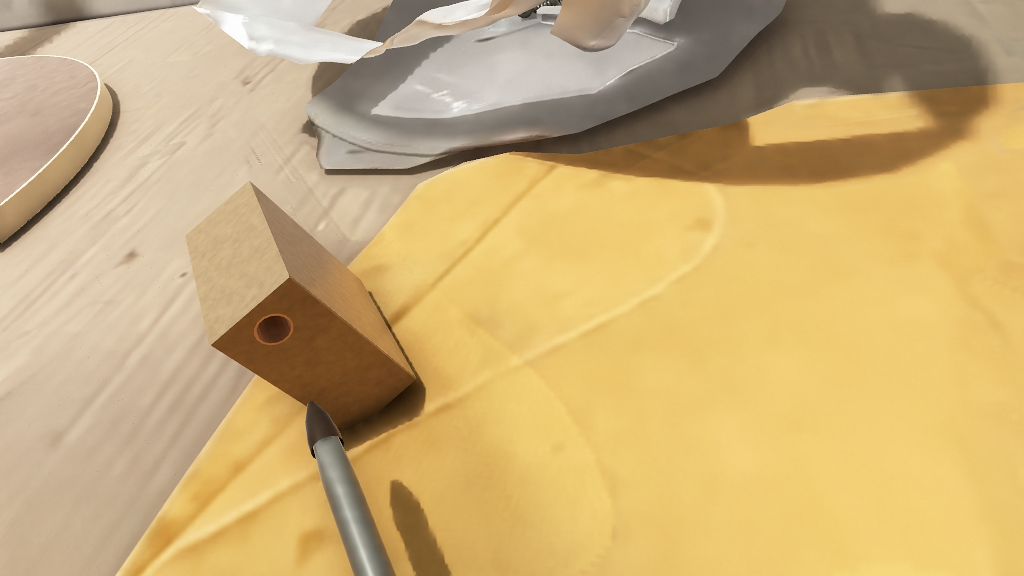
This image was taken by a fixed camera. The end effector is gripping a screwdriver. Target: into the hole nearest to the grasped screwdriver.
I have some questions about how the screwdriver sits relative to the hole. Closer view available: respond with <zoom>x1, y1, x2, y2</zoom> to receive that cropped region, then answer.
<zoom>150, 270, 400, 520</zoom>
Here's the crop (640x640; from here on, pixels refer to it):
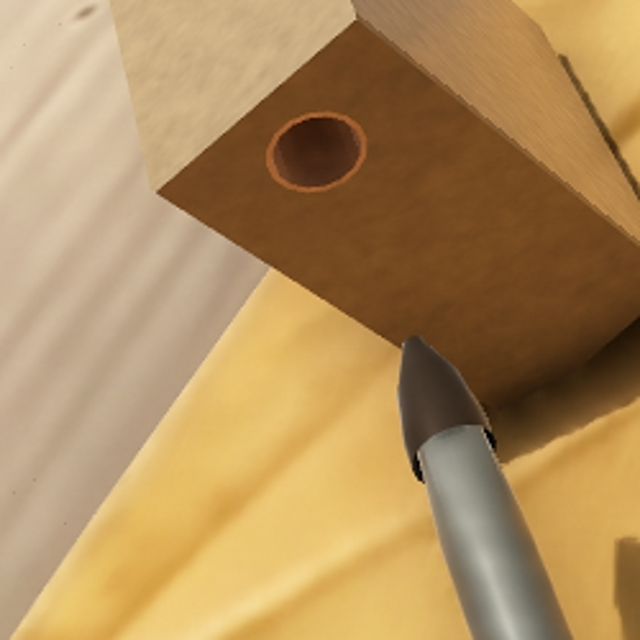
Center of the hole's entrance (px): (317, 152)
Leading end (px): (412, 343)
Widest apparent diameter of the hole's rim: 91 px
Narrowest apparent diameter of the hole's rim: 69 px
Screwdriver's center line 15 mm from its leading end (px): (477, 516)
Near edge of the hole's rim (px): (305, 119)
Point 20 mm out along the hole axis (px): (383, 344)
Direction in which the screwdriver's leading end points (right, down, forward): [-0.46, -0.55, 0.70]
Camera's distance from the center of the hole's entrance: 12.4 cm
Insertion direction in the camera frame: [-0.45, -0.52, 0.73]
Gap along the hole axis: 13 mm
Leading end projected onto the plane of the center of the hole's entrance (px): (368, 221)
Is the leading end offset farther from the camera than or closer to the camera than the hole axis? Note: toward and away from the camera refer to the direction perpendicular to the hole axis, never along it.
Farther
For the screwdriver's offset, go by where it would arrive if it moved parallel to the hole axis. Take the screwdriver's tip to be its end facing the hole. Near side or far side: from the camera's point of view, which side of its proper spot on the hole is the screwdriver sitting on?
Far side
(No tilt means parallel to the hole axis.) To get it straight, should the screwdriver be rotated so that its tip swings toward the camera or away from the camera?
Away from the camera
